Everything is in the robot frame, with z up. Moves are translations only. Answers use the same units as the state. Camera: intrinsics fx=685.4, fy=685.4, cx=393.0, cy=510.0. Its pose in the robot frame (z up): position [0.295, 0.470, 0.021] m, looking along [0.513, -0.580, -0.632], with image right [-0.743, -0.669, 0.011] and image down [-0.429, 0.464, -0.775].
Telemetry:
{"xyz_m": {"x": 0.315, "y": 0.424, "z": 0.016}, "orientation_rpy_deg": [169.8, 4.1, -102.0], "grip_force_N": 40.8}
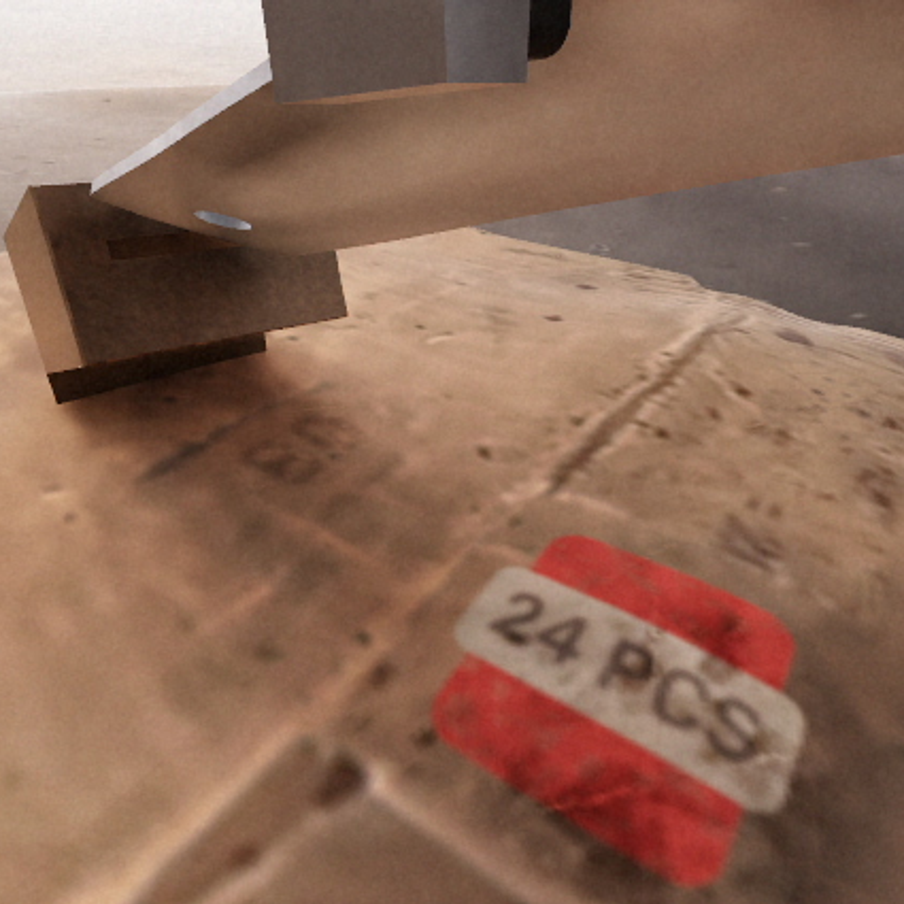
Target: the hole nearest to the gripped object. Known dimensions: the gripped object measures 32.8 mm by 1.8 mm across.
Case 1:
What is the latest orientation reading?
[169.8, 4.1, -102.0]

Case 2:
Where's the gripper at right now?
{"x": 0.315, "y": 0.424, "z": 0.016}
